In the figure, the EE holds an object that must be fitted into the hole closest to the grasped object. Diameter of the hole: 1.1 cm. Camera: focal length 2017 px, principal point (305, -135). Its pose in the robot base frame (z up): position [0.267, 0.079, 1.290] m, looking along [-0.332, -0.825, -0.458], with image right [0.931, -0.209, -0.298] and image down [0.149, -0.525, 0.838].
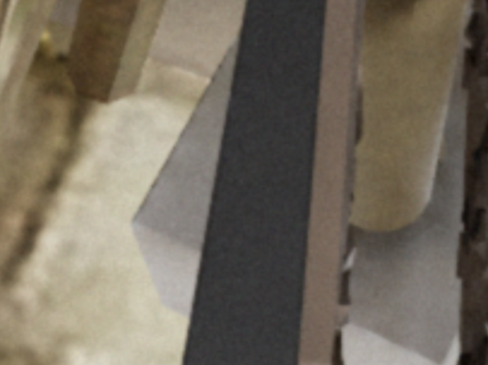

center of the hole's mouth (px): (391, 144)
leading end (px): (378, 187)
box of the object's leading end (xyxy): [326, 141, 430, 235]
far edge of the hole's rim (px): (387, 94)
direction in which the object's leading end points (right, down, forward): [-0.04, 0.59, 0.81]
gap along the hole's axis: 5.4 mm
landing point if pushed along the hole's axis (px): (380, 206)
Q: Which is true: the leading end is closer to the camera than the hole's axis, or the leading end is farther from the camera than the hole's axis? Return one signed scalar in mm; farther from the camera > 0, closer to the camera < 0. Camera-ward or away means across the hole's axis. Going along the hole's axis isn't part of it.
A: -6.7
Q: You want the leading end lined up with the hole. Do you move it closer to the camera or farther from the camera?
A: farther
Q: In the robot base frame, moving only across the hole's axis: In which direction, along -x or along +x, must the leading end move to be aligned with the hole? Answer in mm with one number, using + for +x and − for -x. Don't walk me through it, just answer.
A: -0.8
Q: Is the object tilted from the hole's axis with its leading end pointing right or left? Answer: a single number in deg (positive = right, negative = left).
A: -6.0
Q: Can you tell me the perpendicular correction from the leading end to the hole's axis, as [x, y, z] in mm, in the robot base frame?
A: [-0.8, 0.1, -6.8]
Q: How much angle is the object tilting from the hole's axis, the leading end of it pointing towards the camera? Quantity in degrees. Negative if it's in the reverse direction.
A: +6.1
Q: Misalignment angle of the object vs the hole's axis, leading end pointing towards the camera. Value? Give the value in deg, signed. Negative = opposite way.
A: +6.1
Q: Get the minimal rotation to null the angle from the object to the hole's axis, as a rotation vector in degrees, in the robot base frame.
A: [8, -1, 4]
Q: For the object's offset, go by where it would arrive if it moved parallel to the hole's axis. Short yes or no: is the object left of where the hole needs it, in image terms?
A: Yes
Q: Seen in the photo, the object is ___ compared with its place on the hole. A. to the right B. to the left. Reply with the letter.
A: B
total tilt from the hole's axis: 8.5°
